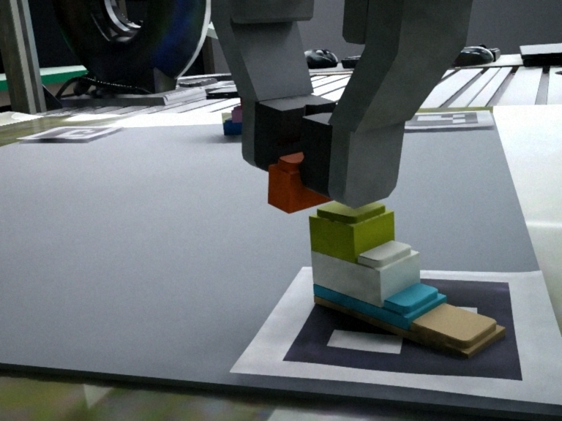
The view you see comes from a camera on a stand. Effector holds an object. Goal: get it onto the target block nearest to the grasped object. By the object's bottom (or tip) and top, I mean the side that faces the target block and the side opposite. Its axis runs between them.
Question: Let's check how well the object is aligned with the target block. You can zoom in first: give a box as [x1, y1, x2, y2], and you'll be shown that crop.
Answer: [240, 100, 460, 320]
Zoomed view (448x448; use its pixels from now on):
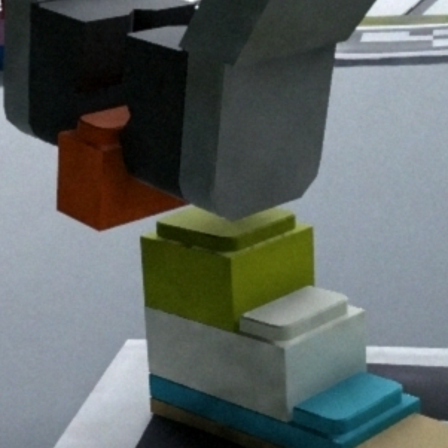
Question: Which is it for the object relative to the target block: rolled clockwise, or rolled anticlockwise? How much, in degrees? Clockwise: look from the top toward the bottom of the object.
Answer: 1 degree clockwise
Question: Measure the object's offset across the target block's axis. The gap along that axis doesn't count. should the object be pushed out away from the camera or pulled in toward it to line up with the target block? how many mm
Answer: pushed out away from the camera, 6.8 mm
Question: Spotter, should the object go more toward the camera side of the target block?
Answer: No
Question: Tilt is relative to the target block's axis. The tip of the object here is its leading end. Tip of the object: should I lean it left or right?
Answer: Right.
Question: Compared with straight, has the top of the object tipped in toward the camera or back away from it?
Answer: It has tipped 6 degrees in toward the camera.
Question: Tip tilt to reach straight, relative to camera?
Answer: 6° toward the camera.
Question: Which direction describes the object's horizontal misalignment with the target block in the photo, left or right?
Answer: Left
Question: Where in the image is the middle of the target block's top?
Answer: (225, 216)
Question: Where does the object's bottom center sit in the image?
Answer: (176, 192)
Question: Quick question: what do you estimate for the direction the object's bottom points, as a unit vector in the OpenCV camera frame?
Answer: [-0.04, 0.92, 0.39]
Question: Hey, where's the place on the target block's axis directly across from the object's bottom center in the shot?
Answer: (223, 175)
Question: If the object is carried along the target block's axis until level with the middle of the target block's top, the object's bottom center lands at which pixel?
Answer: (179, 234)
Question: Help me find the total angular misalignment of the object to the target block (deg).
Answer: 9
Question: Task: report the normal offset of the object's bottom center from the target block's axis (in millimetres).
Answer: 9.0
